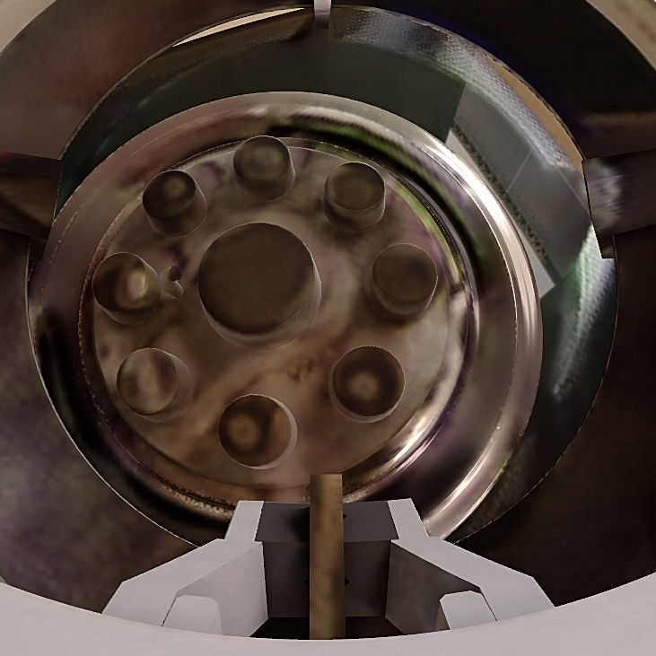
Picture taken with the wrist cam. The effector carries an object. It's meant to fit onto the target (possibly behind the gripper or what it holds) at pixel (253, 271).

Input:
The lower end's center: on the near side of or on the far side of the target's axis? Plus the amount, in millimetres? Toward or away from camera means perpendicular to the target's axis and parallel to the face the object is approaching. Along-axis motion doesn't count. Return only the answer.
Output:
5.0 mm to the near side

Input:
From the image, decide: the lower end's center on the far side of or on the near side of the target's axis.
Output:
near side

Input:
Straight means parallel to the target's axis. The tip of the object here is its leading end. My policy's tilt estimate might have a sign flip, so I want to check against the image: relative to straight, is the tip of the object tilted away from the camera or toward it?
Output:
The tip is tilted away from the camera.

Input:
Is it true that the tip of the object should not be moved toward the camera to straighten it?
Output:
No

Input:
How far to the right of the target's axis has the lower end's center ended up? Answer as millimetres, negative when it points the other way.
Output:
23.2
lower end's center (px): (322, 252)
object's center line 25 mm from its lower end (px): (323, 220)
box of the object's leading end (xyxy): [12, 7, 630, 621]
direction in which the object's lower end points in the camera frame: [-0.01, 0.34, 0.94]
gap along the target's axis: 15.2 mm
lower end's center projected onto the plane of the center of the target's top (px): (322, 272)
